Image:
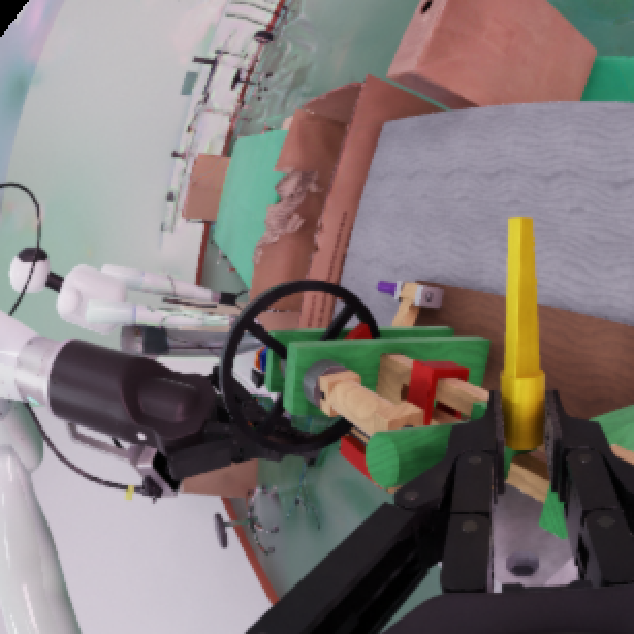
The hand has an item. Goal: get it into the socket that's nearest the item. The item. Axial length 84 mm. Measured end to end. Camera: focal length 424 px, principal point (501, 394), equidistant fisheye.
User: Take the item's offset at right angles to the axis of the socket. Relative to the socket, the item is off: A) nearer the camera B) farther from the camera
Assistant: A

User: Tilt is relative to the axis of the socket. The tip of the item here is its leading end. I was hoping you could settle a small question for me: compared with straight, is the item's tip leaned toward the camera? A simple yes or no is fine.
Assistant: Yes

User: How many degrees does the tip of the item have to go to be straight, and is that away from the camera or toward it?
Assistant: 11°, away from the camera

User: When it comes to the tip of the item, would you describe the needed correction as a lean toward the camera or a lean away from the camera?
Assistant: Away
